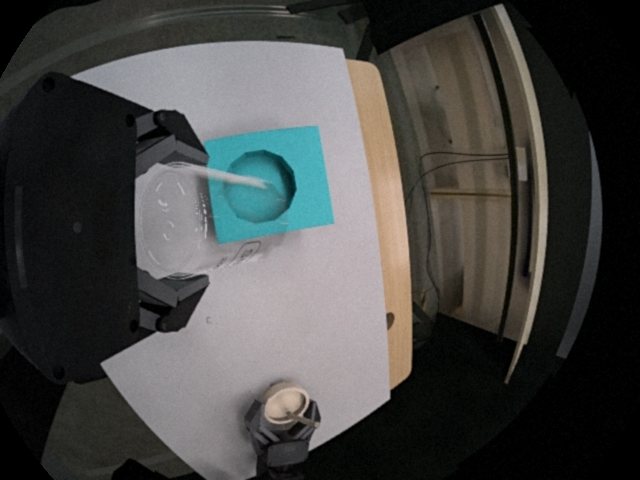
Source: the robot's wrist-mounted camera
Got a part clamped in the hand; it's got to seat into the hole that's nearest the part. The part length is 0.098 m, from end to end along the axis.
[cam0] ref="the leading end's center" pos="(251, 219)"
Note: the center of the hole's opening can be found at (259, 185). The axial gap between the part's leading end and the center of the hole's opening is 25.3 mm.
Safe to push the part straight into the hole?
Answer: No. Swing the part's back end 31° right, pivoting on its leading end. Move the part 6.8 mm right and 34.7 mm up in the image. Then guide it straight in.
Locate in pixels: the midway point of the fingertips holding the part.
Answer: (195, 219)
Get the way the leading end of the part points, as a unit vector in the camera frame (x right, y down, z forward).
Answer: [0.30, -0.08, 0.95]
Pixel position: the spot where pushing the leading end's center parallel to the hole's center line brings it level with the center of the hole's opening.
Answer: (252, 219)
